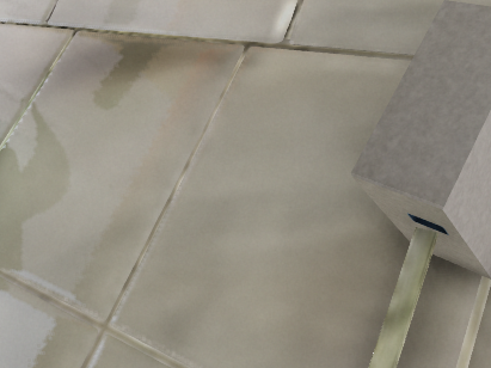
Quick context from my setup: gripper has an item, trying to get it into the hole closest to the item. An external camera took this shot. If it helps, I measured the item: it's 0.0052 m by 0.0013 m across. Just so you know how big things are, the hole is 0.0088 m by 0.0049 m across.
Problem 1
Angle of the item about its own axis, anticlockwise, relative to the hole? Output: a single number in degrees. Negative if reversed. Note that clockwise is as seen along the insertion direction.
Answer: -4.1

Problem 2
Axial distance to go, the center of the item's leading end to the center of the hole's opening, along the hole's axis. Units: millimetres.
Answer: 1 mm

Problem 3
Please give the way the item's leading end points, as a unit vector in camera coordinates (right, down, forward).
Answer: [0.39, -0.82, 0.41]

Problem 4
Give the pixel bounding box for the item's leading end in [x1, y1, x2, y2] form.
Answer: [415, 226, 438, 234]

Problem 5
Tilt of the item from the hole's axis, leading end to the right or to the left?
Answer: Left

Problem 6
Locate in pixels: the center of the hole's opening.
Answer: [427, 224]

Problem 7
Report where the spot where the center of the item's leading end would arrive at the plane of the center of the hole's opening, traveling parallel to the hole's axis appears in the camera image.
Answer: [429, 225]

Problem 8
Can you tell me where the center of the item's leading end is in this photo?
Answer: [427, 230]

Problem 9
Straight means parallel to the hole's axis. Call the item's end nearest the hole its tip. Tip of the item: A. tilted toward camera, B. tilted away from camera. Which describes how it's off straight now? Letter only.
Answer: B

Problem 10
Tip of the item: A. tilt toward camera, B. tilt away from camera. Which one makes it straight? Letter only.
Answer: A

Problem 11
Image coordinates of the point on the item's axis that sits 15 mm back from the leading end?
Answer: [405, 295]

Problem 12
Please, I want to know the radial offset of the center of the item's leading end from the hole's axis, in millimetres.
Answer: 0
